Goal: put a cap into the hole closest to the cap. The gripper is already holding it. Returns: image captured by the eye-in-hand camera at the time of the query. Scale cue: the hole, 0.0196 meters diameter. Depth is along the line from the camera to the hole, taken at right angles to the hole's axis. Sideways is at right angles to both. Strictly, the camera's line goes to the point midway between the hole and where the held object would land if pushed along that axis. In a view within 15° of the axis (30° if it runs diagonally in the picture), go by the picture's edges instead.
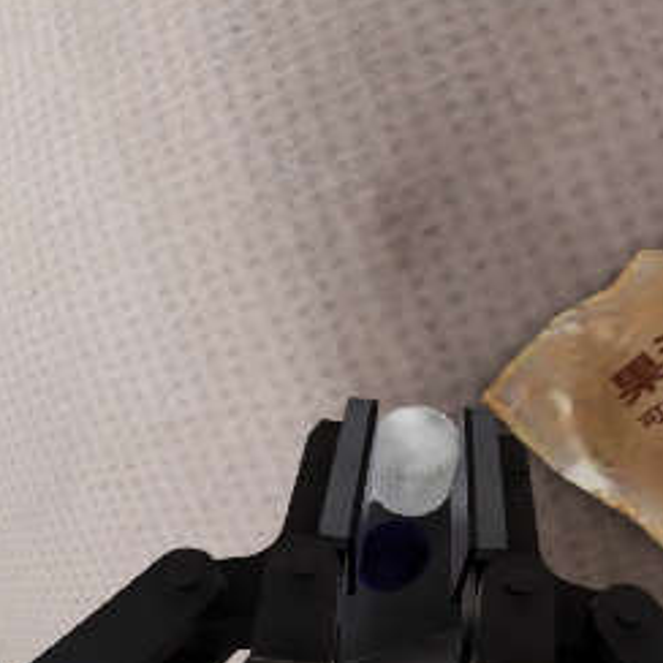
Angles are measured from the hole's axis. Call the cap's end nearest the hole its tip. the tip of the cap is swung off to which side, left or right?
left
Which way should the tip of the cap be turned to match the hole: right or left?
Right
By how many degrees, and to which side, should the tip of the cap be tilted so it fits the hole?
15.3° to the right
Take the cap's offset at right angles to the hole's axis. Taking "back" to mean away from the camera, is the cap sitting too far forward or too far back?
too far back
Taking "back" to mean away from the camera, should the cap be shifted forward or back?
forward
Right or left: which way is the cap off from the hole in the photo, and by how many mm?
Right, 13.5 mm
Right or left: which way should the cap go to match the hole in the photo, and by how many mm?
Left, 13.5 mm
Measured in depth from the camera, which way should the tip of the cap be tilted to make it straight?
Toward the camera
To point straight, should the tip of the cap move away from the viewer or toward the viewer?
toward
